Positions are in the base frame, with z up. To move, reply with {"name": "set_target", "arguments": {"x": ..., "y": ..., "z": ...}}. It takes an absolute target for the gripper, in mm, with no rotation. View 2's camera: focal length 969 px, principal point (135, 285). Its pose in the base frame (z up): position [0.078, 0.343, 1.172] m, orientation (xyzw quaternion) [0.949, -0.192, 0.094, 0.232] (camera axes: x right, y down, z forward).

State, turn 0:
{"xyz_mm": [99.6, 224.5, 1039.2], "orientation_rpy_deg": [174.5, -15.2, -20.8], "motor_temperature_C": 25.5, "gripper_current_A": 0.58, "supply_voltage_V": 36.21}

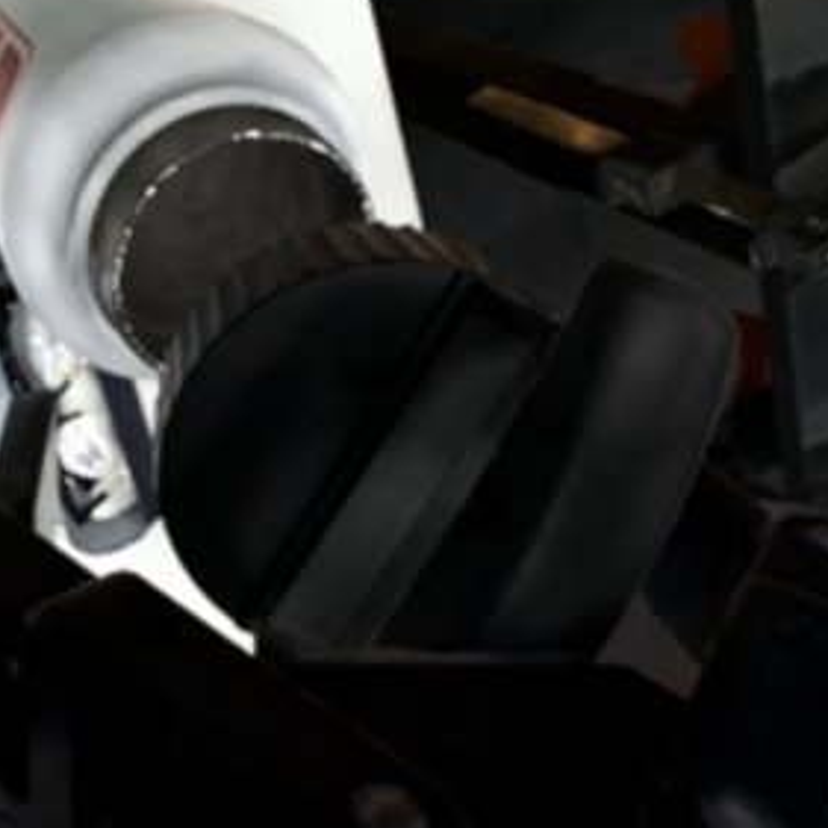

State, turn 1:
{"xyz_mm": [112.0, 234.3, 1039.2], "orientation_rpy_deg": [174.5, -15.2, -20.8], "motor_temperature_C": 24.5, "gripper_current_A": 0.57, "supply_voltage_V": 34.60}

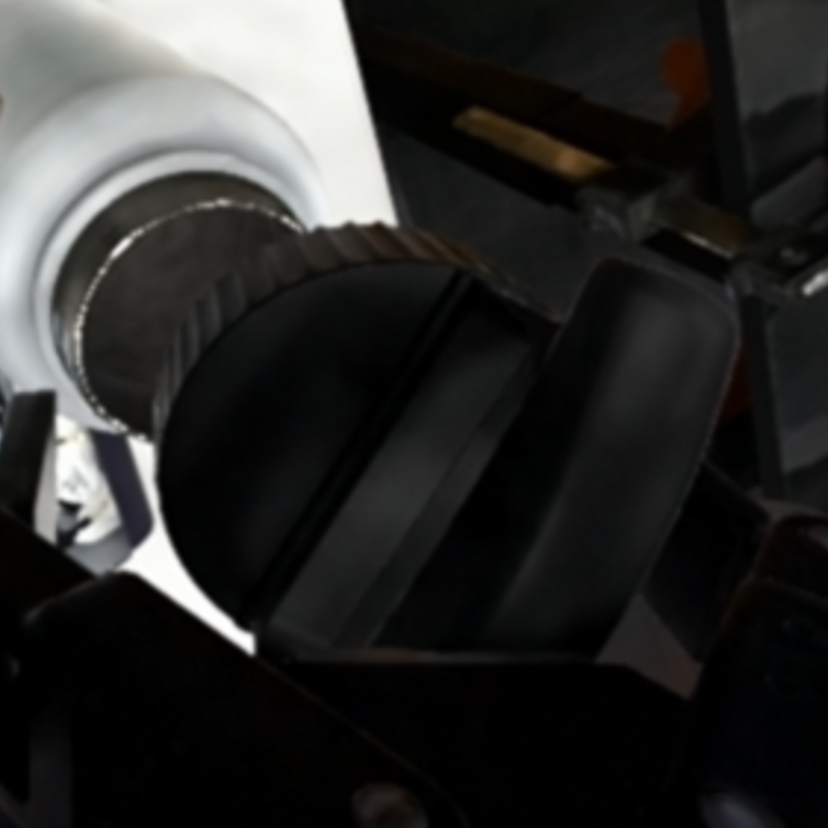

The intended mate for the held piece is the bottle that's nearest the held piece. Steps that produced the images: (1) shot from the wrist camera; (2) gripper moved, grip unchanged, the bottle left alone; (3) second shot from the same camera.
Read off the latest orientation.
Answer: [174.5, -15.2, -20.8]
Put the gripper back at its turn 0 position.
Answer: {"name": "set_target", "arguments": {"x": 99.6, "y": 224.5, "z": 1039.2}}
